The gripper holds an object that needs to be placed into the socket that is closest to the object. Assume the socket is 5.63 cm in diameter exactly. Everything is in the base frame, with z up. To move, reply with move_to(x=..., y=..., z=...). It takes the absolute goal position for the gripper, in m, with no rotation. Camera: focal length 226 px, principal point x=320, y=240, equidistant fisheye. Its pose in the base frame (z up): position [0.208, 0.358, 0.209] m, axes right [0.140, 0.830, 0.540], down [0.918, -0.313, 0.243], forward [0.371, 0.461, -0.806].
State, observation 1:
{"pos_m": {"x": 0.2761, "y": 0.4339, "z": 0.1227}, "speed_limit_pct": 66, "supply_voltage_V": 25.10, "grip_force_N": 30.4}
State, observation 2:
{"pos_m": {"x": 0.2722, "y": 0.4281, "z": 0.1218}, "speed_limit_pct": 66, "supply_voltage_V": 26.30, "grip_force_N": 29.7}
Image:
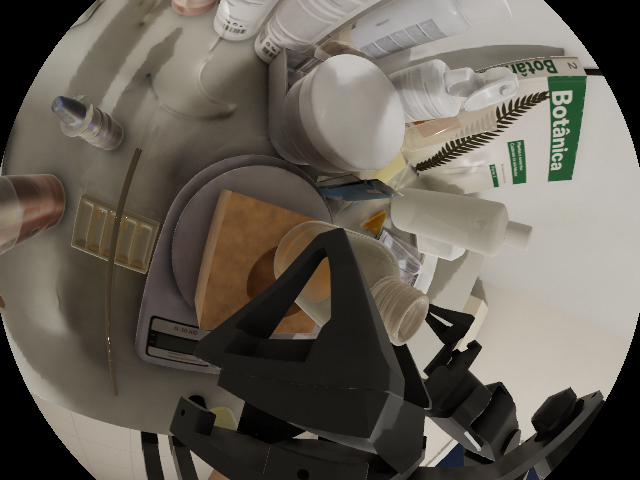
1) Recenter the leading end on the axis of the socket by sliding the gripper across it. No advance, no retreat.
move_to(x=0.2845, y=0.4088, z=0.1218)
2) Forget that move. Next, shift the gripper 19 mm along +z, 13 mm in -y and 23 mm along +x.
move_to(x=0.2952, y=0.4151, z=0.1408)
